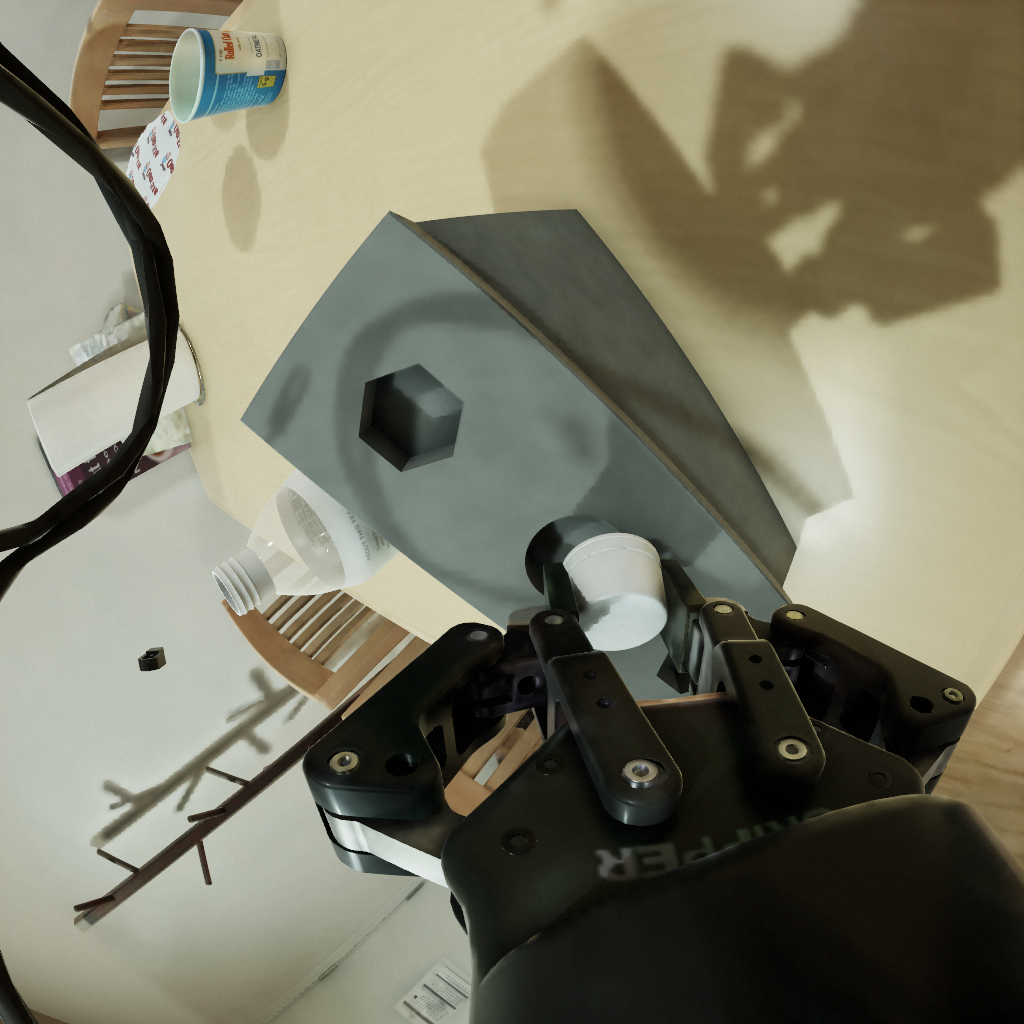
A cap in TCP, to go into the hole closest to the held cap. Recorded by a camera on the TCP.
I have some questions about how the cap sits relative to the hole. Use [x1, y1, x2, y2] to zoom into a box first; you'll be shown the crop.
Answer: [470, 410, 760, 700]
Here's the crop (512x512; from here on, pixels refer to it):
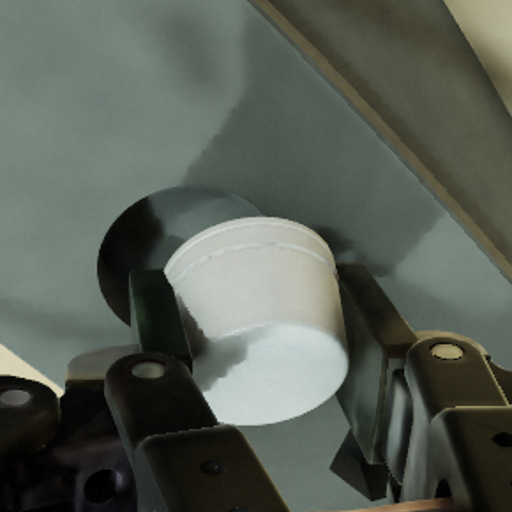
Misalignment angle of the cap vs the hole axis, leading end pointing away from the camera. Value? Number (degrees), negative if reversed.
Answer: -15
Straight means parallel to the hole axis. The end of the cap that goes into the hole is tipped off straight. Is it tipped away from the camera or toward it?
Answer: toward
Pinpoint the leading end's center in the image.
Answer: (247, 279)
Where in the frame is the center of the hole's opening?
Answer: (189, 268)
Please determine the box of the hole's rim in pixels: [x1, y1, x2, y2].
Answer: [96, 185, 279, 342]
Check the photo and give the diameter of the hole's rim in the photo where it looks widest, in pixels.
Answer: 184
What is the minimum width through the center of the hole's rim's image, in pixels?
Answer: 155
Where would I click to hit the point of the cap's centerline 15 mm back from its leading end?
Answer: (259, 342)
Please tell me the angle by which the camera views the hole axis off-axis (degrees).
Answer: 32
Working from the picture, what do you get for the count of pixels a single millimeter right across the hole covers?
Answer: 5.1
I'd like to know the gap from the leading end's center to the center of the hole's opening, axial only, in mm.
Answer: 10
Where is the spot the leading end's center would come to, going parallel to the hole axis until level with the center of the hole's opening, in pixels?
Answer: (240, 252)
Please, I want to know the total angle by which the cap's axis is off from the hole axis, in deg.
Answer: 15
